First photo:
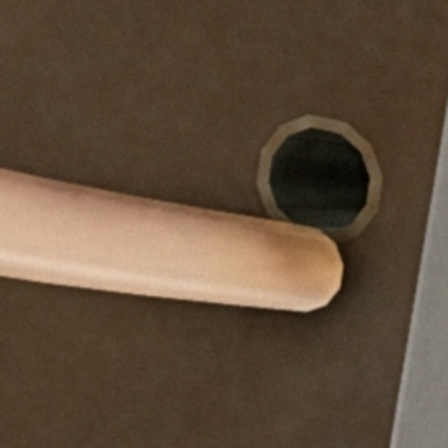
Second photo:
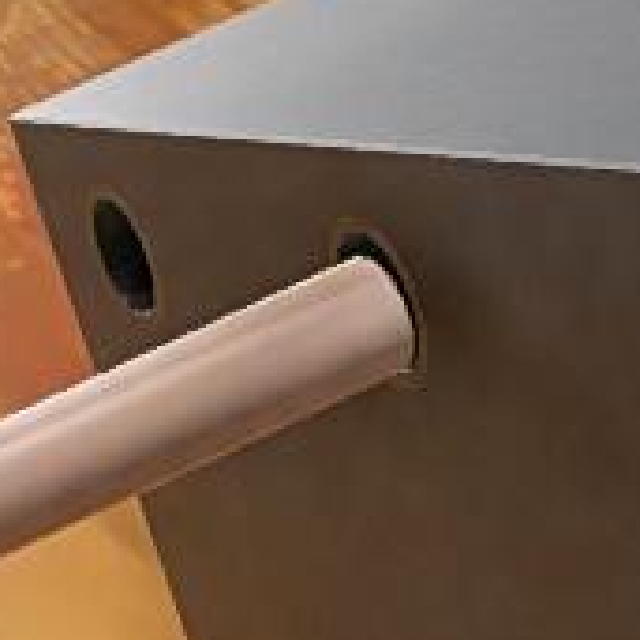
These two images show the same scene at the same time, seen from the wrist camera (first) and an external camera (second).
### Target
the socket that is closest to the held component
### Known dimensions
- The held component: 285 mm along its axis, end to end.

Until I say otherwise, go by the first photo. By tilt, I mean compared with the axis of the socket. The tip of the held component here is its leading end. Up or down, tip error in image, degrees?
Down 3°
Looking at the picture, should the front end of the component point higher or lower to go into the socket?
higher
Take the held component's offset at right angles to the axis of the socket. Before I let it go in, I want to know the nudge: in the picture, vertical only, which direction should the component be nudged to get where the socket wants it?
Up
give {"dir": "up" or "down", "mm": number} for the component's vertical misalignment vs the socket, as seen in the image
{"dir": "down", "mm": 9}
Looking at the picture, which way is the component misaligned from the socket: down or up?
Down
